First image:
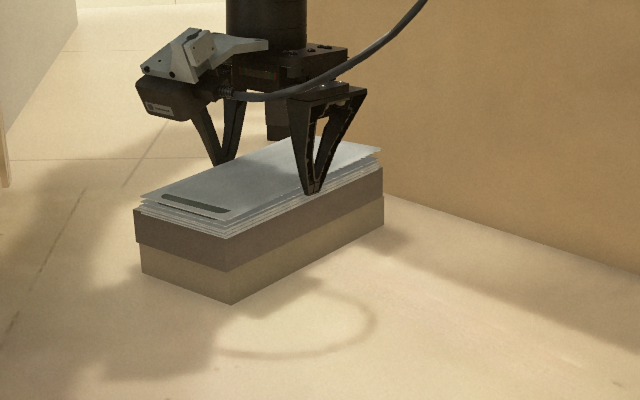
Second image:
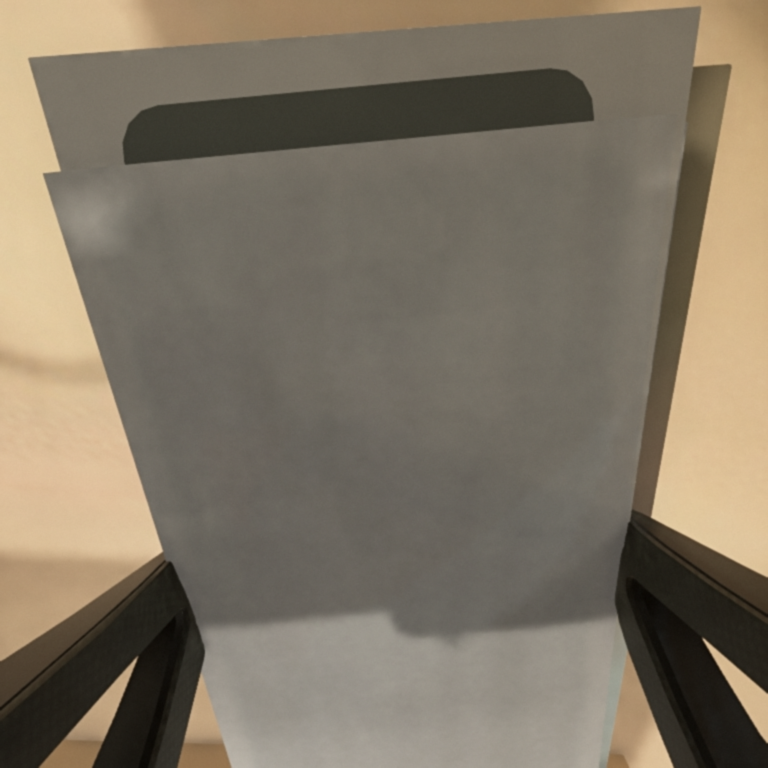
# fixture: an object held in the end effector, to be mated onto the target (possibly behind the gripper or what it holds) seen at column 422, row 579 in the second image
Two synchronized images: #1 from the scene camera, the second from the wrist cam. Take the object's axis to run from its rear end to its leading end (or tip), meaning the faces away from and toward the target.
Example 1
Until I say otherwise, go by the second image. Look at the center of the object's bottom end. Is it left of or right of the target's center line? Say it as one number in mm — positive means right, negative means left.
-3.4

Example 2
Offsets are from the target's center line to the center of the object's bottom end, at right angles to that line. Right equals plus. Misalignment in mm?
-3.4 mm

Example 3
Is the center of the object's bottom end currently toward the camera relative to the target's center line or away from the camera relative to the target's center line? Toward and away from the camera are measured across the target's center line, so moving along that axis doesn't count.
Toward

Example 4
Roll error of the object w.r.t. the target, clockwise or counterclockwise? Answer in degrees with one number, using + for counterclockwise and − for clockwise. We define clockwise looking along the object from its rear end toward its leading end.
0

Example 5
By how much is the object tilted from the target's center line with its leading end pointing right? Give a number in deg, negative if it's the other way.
0

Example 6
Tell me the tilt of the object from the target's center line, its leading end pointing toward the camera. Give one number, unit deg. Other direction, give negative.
-1

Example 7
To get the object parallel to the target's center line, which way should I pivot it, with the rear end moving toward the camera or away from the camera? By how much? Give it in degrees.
Away, 1°
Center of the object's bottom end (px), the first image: [267, 172]
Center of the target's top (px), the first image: [267, 176]
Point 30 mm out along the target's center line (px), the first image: [266, 138]
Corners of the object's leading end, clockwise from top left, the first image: [139, 197], [299, 134], [380, 150], [225, 221]
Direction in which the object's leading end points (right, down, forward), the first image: [0.04, 0.93, 0.36]
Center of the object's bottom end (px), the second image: [405, 584]
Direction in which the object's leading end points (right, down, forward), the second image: [-0.03, -0.37, 0.93]
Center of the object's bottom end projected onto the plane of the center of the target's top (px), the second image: [403, 564]
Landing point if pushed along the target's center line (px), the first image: [267, 178]
